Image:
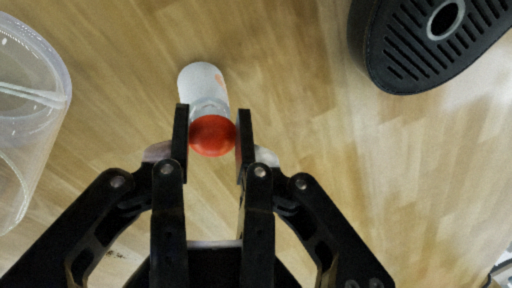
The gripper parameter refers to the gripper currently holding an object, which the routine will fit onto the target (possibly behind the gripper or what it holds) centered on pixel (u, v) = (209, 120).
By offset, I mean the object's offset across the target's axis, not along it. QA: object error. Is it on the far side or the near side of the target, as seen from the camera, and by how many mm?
Far side, 1.8 mm
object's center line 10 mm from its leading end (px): [212, 145]
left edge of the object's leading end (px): [187, 137]
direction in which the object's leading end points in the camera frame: [-0.13, -0.66, 0.74]
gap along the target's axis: 11.9 mm
